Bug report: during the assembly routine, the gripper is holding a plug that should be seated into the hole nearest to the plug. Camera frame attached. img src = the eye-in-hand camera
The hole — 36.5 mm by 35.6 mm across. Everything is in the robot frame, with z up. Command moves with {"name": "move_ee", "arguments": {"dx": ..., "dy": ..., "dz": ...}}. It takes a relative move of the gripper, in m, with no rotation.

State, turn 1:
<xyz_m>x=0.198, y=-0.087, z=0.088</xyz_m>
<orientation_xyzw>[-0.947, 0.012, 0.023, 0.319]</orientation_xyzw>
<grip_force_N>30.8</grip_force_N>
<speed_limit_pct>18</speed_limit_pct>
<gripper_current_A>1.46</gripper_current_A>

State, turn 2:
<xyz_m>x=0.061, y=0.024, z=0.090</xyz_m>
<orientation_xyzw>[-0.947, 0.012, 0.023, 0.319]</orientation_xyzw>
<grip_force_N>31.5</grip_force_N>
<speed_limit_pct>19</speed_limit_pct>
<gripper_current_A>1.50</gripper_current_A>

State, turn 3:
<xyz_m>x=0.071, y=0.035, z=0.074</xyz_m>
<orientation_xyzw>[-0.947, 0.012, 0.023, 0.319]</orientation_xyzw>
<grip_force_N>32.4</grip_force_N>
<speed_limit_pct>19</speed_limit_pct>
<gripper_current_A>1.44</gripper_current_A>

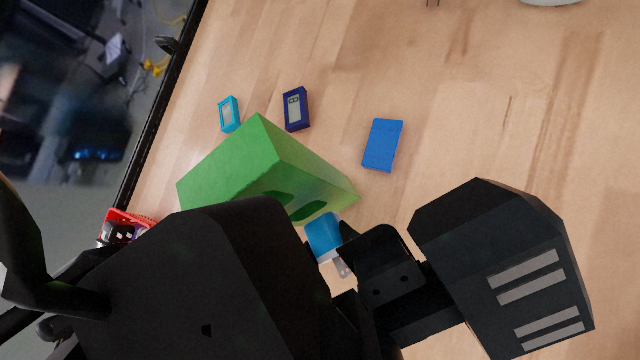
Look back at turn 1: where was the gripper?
x=0.198, y=-0.087, z=0.088
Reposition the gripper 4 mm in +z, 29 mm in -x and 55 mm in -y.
{"name": "move_ee", "arguments": {"dx": -0.029, "dy": -0.055, "dz": 0.004}}
